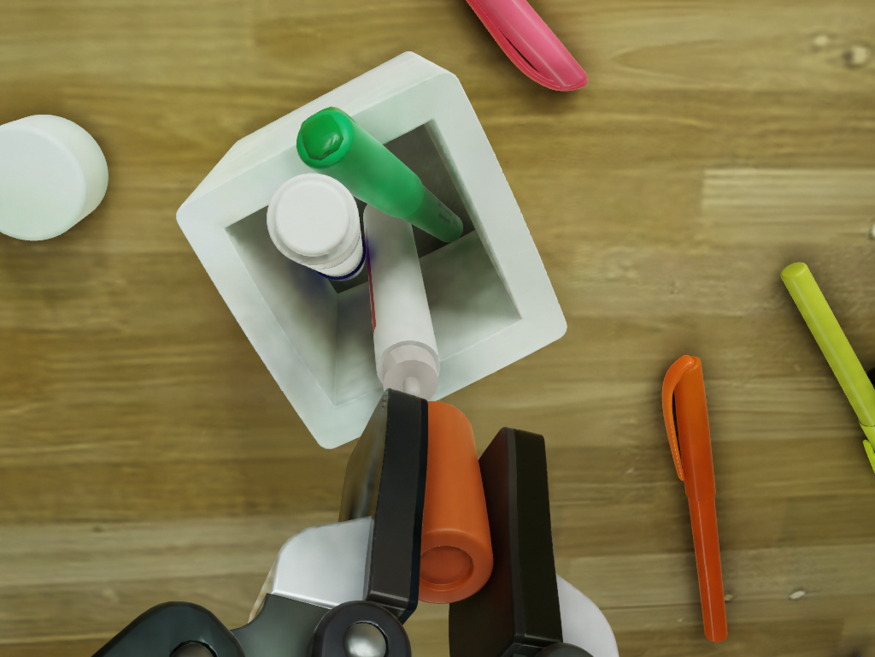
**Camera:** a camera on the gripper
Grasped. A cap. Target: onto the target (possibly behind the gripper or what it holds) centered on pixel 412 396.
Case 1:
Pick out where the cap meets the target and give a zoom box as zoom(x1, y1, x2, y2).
zoom(320, 320, 550, 550)
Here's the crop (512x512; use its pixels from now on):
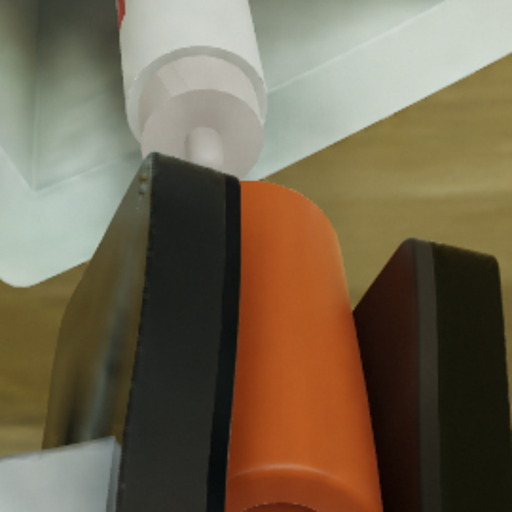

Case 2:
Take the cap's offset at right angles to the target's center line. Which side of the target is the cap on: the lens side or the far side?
the lens side

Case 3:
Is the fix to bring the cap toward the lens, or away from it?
Away from the lens, 3 mm.

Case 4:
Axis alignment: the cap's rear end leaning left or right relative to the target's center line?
left

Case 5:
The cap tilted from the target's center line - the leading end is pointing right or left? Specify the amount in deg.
right, 2 deg

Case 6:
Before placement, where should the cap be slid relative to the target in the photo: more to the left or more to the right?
It should be slid more to the left.

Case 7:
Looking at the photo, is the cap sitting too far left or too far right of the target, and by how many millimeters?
Too far right, 2 mm

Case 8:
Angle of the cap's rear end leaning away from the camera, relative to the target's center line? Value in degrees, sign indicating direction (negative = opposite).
6

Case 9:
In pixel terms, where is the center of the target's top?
(206, 170)

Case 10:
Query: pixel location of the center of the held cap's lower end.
(243, 261)

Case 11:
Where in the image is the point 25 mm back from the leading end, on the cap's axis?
(266, 471)

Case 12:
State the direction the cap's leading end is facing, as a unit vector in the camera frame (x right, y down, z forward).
[-0.07, -0.46, 0.88]

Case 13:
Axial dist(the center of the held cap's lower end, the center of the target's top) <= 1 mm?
no

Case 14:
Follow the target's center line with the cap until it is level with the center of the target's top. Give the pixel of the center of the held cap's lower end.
(221, 137)

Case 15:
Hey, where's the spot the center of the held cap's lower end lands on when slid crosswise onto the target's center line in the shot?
(226, 297)
